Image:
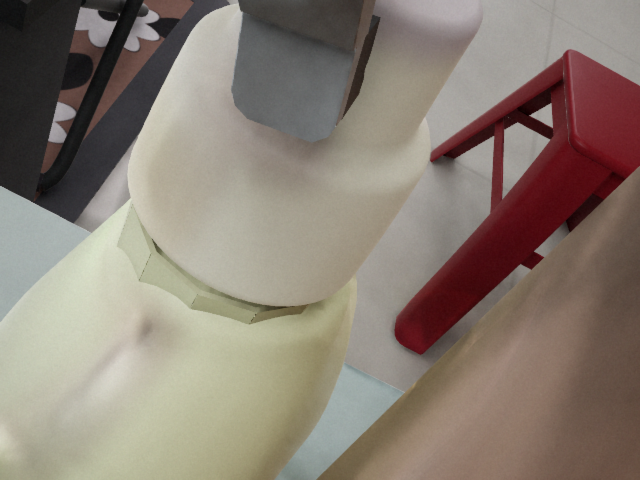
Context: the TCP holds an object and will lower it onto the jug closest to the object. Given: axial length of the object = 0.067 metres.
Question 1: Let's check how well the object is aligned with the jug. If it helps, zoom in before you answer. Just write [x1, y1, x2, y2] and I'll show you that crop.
[70, 50, 430, 410]
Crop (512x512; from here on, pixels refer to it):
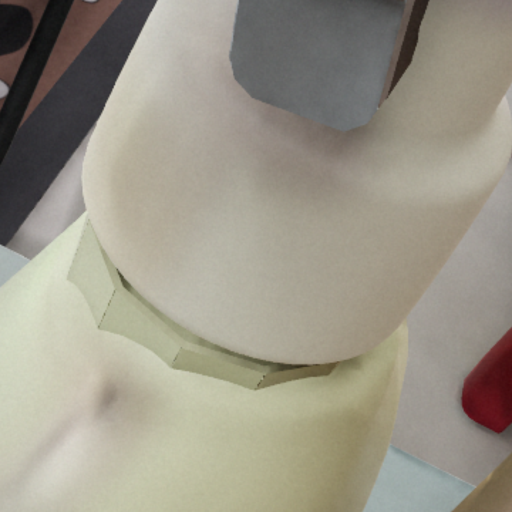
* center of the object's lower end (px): (254, 222)
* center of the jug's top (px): (245, 240)
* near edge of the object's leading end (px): (191, 338)
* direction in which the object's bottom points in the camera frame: [-0.44, 0.63, 0.64]
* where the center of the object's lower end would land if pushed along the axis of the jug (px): (245, 238)
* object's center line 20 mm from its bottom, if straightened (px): (299, 139)
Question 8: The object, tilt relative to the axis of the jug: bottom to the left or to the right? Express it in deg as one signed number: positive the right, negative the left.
-1
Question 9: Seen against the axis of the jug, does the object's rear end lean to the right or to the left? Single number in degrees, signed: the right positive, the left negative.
1
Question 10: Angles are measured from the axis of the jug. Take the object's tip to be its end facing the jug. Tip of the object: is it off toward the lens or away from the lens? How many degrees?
Toward the lens, 4°
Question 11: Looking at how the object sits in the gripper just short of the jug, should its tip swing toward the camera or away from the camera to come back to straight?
Its tip should swing 4° away from the camera.
